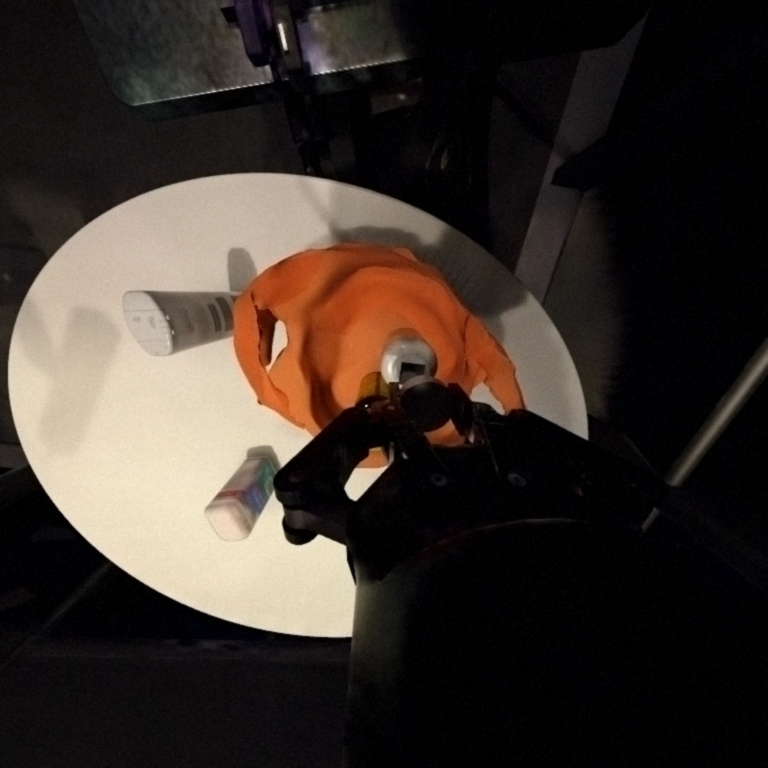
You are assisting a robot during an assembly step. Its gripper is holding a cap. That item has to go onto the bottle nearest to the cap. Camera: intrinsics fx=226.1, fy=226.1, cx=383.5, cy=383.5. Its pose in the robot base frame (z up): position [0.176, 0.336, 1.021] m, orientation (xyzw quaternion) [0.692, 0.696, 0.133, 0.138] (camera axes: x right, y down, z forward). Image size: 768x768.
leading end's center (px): (422, 398)
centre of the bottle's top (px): (411, 374)
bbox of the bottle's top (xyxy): [393, 357, 430, 391]
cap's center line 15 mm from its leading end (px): (425, 407)
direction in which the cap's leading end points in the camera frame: [-0.01, -0.38, 0.93]
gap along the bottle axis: 33.3 mm
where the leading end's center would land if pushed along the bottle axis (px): (416, 381)
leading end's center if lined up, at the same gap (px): (416, 389)

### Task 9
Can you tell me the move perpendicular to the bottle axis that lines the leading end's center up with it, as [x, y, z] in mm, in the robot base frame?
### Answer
[-6.6, -4.7, 0.0]

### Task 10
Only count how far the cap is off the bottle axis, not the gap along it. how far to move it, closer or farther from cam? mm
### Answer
closer, 7.8 mm

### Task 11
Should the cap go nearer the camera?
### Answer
Yes

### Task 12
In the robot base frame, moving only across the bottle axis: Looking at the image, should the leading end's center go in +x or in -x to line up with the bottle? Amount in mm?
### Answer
-x, 6.6 mm

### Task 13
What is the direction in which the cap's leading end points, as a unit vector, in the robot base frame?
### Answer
[0.00, -0.02, -1.00]

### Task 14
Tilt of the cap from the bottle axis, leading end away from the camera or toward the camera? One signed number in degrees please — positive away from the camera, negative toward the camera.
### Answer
-0.4

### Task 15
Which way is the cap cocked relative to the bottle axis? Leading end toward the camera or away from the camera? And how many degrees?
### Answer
toward, 0.4°

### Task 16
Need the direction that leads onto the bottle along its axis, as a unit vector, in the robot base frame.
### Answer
[0.00, 0.00, -1.00]
